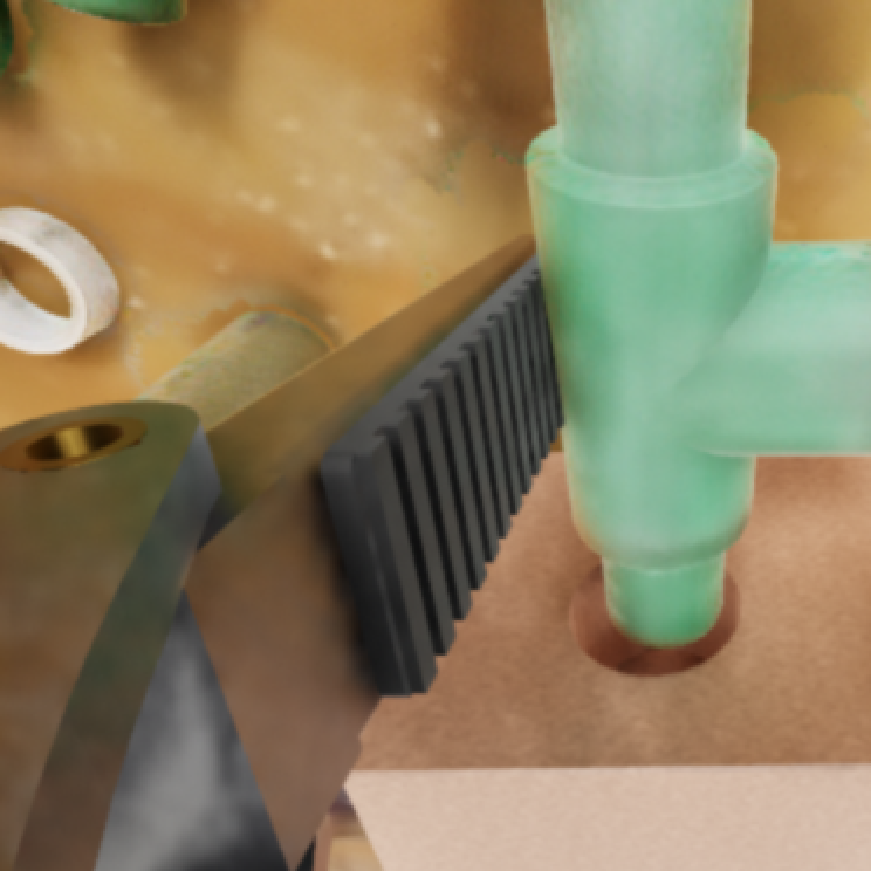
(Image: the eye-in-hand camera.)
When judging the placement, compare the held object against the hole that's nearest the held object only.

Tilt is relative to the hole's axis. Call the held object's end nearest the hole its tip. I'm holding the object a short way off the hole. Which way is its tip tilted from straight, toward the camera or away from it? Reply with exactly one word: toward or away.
away
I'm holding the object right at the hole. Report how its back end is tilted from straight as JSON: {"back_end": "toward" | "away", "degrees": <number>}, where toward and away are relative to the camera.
{"back_end": "toward", "degrees": 6}
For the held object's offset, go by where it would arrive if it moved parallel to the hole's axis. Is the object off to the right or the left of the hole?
It's off to the right.
